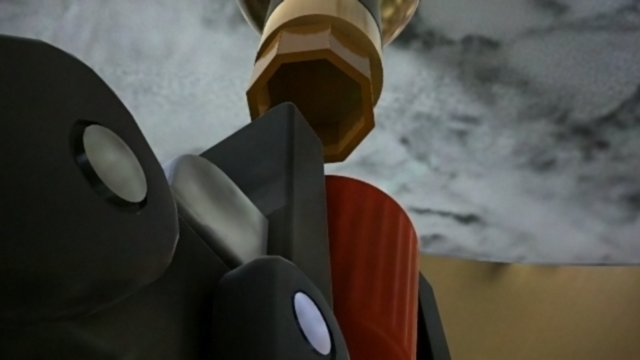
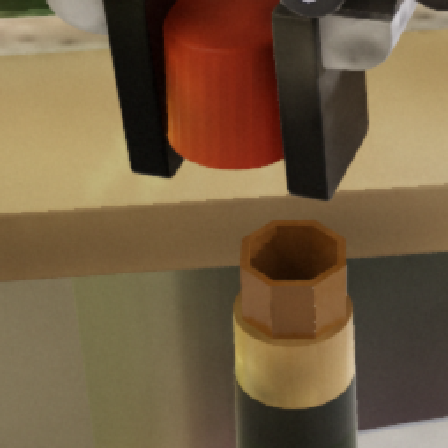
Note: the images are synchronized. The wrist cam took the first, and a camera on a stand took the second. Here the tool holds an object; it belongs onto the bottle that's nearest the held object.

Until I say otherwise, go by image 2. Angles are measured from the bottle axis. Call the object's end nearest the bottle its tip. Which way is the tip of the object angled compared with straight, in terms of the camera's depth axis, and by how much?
Toward the camera, 3°
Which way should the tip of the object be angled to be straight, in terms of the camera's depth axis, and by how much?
Away from the camera, 3°
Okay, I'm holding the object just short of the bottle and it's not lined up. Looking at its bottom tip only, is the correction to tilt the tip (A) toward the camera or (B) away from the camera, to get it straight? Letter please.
B
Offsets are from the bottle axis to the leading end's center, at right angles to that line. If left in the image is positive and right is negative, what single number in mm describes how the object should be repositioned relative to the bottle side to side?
-8.4 mm
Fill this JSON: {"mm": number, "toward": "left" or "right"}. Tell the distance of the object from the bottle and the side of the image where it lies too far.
{"mm": 8.4, "toward": "left"}
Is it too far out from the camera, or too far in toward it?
Too far out from the camera, 7.1 mm.
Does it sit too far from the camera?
Yes.
